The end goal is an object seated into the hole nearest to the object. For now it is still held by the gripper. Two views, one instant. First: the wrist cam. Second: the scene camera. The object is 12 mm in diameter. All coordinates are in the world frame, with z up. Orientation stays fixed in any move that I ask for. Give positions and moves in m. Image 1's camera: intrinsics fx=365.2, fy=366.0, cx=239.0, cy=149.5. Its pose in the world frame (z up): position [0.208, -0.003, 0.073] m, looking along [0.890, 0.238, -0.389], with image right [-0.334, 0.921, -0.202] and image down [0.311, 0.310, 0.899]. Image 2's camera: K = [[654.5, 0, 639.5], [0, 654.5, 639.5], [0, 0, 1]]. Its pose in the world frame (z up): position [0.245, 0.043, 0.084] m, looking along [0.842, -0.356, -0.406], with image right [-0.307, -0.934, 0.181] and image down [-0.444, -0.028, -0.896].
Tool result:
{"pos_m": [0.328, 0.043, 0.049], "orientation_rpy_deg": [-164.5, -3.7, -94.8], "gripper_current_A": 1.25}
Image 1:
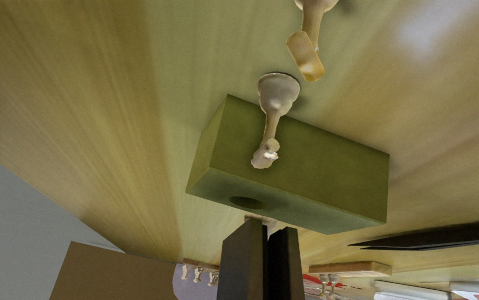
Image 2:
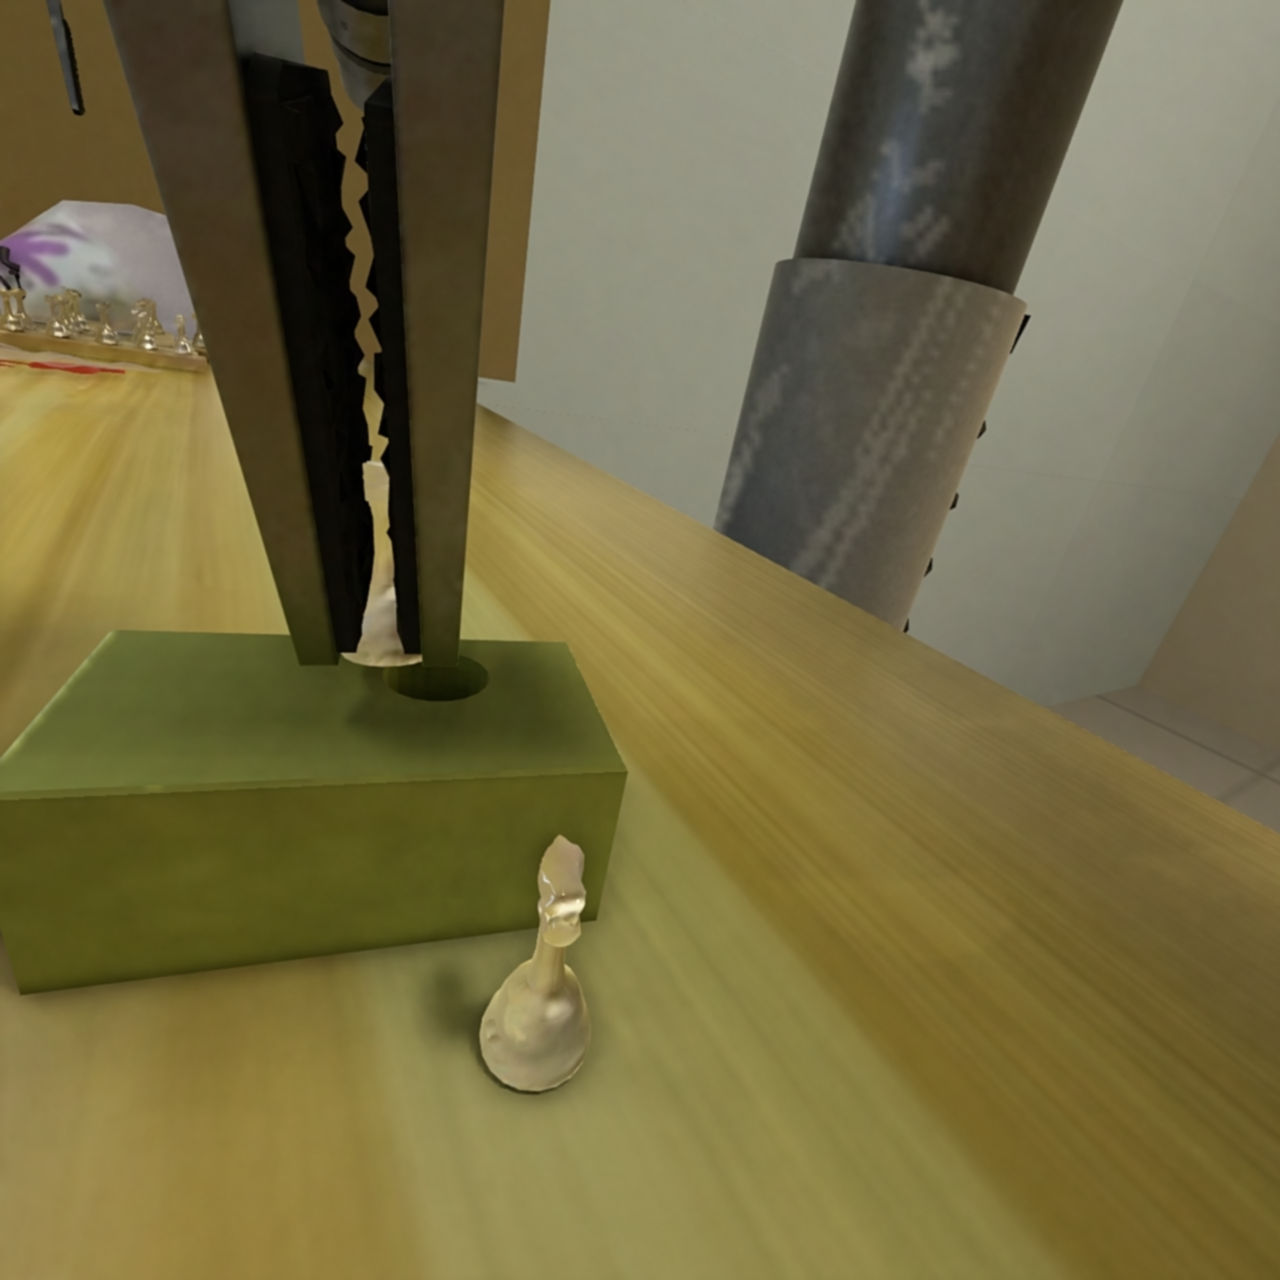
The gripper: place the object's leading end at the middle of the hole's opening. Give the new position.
[0.327, 0.037, 0.045]
